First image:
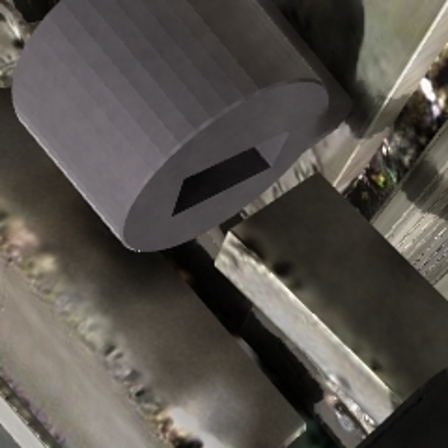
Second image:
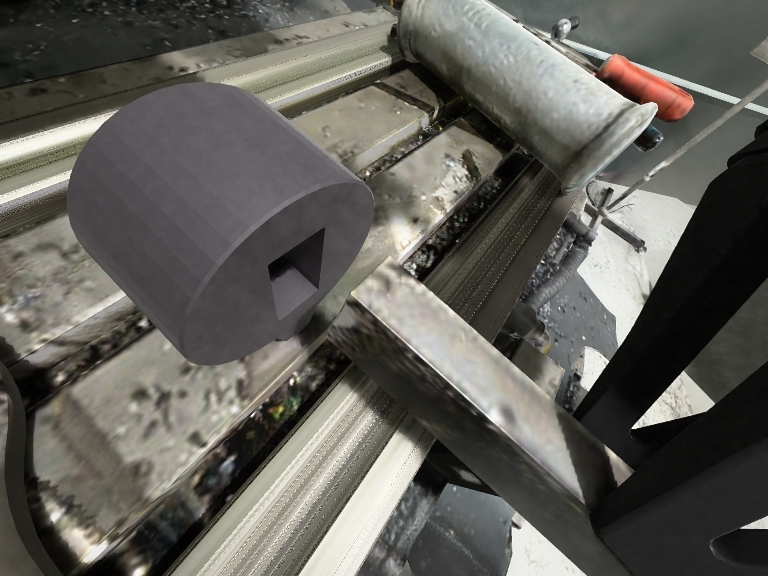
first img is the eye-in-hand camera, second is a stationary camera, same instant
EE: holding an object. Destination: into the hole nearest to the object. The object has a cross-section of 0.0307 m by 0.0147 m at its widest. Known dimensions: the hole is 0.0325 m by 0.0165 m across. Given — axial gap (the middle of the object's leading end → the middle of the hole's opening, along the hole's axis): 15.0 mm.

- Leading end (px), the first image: (266, 215)
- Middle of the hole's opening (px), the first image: (232, 172)
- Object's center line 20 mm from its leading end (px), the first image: (327, 276)
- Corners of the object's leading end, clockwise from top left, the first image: (227, 229), (318, 169), (298, 204), (212, 264)
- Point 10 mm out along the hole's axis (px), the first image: (258, 204)
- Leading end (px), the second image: (353, 300)
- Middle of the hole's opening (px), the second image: (298, 280)
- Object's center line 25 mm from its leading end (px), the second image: (425, 365)
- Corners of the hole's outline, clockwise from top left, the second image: (267, 265), (325, 226), (318, 289), (278, 322)
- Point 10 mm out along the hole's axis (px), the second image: (325, 304)
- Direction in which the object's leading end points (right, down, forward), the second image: [-0.75, -0.67, 0.05]
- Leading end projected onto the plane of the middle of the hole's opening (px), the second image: (313, 263)
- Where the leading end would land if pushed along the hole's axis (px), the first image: (225, 166)
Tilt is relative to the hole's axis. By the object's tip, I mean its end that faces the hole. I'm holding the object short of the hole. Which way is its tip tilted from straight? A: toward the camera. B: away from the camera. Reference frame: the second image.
A
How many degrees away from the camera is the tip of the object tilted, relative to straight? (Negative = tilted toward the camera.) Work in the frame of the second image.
-5.7°
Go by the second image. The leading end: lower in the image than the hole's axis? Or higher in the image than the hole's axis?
Higher
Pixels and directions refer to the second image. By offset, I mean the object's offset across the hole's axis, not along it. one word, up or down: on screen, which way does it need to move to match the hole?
down
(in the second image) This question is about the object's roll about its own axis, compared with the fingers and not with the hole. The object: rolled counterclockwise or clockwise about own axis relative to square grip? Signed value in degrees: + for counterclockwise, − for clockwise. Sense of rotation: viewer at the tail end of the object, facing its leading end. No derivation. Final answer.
35.8
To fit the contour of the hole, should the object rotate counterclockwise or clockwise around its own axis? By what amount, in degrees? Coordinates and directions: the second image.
2.2° counterclockwise
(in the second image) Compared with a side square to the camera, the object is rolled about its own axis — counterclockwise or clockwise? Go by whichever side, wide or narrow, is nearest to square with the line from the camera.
Clockwise
